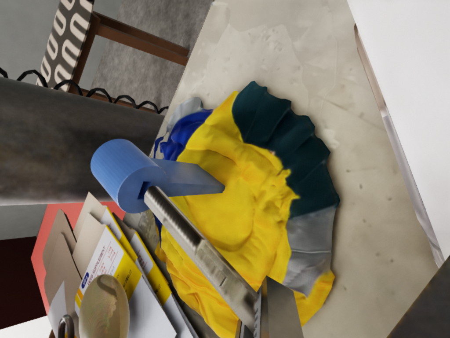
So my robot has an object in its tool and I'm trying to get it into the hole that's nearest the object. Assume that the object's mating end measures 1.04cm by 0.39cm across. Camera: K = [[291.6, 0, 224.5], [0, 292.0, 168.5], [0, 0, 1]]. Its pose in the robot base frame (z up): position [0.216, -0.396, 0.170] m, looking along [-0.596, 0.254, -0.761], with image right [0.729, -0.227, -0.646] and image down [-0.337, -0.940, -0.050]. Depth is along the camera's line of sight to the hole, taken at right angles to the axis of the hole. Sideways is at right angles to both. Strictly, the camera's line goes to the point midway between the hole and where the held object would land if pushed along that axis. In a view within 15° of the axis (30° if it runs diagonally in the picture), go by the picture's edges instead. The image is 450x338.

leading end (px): (149, 191)
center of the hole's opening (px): (144, 190)
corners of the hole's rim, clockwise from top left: (143, 181), (150, 181), (144, 199), (137, 199)
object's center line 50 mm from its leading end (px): (201, 251)
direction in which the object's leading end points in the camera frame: [-0.62, -0.48, 0.62]
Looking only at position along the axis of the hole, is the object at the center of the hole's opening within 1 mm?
yes
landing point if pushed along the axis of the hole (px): (148, 190)
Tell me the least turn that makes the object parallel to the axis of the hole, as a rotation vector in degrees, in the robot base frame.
[2, 2, 1]
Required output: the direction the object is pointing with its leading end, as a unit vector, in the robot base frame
[-0.66, 0.75, -0.05]
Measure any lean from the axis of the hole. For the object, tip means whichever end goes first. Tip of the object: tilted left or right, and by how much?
Right by 2°
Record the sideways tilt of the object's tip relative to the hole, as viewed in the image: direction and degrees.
Right, 2°
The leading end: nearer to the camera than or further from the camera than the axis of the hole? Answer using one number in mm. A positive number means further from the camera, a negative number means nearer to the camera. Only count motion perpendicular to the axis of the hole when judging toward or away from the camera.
+2.6
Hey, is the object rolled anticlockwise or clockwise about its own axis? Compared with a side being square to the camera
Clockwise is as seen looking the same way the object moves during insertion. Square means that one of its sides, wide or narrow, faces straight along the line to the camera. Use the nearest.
anticlockwise
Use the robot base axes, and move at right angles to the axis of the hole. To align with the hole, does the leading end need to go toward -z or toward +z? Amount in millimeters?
+z, 3.0 mm
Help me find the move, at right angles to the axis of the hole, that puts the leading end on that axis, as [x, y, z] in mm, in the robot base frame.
[0.2, 0.2, 3.0]
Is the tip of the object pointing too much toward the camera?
No
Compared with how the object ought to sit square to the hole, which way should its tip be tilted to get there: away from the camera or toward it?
Toward it
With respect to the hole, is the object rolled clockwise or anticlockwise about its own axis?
clockwise
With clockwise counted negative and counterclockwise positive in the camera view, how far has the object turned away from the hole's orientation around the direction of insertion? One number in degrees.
-8°
